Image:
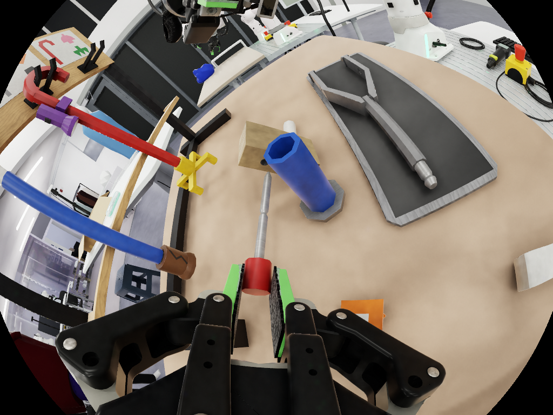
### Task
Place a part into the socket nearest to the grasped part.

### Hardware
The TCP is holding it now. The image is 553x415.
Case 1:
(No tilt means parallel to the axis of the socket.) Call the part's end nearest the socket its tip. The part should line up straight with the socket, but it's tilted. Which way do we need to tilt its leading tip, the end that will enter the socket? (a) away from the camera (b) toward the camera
b

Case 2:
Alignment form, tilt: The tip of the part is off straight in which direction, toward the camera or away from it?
The tip is off straight by 2° away from the camera.

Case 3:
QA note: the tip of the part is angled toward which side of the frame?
Right

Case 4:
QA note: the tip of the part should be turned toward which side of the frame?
Left

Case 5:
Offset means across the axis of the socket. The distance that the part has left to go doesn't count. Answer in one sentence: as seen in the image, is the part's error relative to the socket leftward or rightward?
Its error is rightward.

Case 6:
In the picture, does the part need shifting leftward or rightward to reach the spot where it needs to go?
It needs shifting leftward.
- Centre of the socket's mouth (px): [264, 162]
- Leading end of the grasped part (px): [268, 172]
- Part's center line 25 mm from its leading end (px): [266, 192]
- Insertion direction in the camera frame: [-0.10, -0.81, 0.58]
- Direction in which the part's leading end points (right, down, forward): [0.05, -0.79, 0.61]
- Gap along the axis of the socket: 17.6 mm
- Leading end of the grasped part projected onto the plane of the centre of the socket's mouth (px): [267, 160]
